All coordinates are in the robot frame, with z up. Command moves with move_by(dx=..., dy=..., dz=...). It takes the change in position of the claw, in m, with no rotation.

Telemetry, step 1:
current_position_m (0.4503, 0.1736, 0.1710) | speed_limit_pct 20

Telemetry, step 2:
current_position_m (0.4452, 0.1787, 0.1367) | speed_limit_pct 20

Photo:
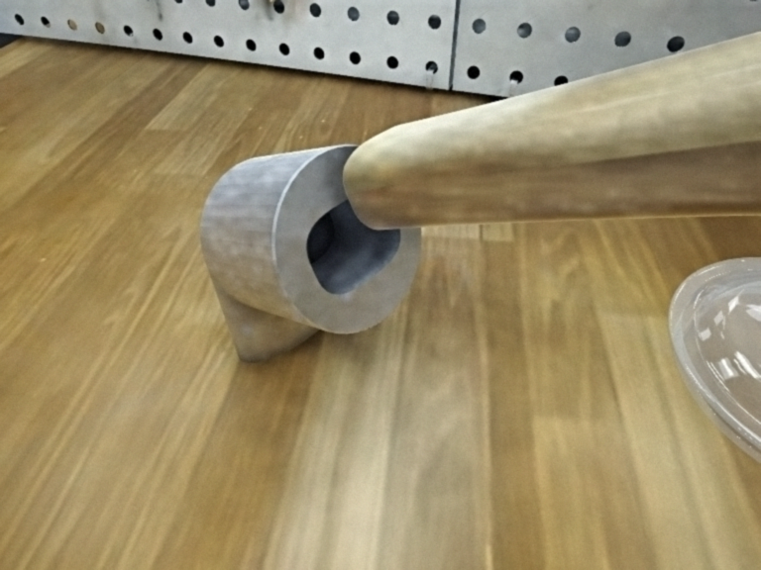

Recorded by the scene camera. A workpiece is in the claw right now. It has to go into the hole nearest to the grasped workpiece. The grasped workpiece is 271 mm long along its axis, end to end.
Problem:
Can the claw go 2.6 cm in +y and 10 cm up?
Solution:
move_by(dx=0.0000, dy=0.0260, dz=0.1000)
